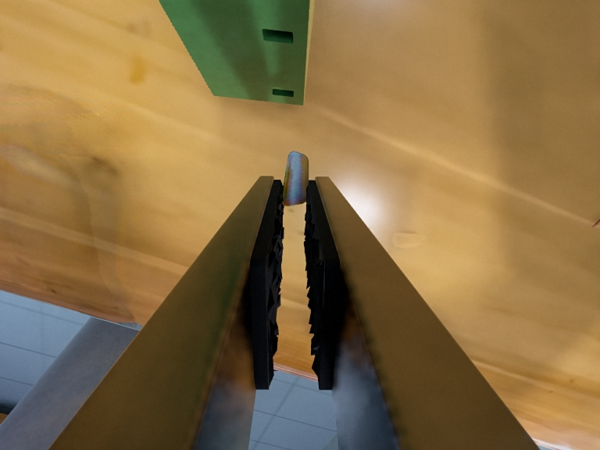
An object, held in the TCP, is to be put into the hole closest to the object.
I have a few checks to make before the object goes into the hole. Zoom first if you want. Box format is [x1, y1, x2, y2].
[150, 0, 420, 270]
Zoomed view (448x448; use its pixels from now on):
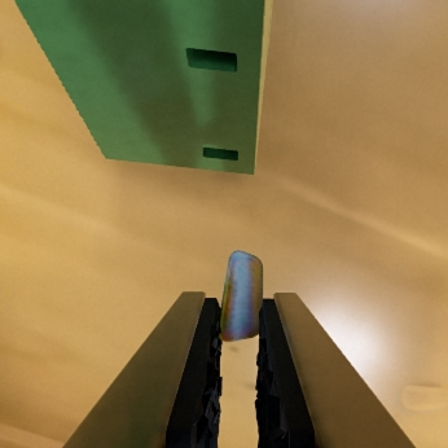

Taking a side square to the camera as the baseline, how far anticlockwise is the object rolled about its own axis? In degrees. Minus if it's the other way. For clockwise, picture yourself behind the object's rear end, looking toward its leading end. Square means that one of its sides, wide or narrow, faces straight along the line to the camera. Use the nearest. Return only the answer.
-7

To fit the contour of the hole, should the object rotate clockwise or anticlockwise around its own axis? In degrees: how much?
8° anticlockwise

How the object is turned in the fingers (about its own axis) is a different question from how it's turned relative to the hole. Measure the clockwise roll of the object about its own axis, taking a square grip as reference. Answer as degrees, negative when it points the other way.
7

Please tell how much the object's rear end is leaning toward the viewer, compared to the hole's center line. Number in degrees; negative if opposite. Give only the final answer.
-7

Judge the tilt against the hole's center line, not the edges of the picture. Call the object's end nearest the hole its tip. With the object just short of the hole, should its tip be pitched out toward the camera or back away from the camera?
Back away from the camera
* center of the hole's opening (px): (212, 60)
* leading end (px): (246, 251)
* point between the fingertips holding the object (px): (239, 358)
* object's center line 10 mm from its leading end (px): (239, 311)
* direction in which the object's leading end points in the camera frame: [0.11, -0.99, -0.08]

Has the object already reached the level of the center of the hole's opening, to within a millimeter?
no
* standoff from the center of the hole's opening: 31.4 mm
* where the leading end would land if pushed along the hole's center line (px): (265, 68)
